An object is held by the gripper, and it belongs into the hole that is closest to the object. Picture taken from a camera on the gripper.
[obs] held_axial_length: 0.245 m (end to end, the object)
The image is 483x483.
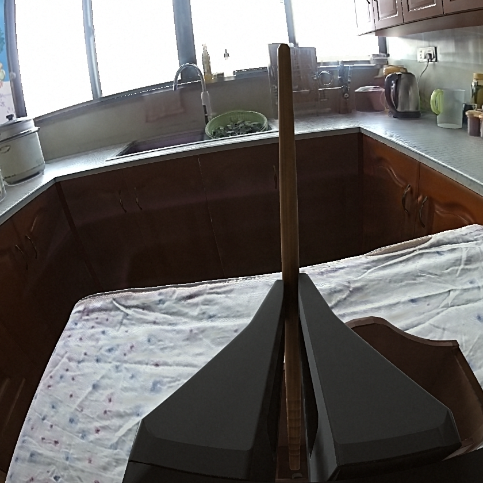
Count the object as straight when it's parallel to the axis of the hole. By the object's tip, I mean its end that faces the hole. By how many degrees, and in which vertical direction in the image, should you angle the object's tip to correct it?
8° up

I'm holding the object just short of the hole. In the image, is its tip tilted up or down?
Down

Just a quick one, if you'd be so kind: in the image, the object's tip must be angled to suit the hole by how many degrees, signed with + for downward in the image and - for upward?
-8°

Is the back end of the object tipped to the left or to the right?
right

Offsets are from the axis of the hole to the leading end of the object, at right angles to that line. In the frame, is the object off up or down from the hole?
up

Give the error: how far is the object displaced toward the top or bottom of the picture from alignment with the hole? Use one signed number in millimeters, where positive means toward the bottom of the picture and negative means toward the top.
-1.6 mm
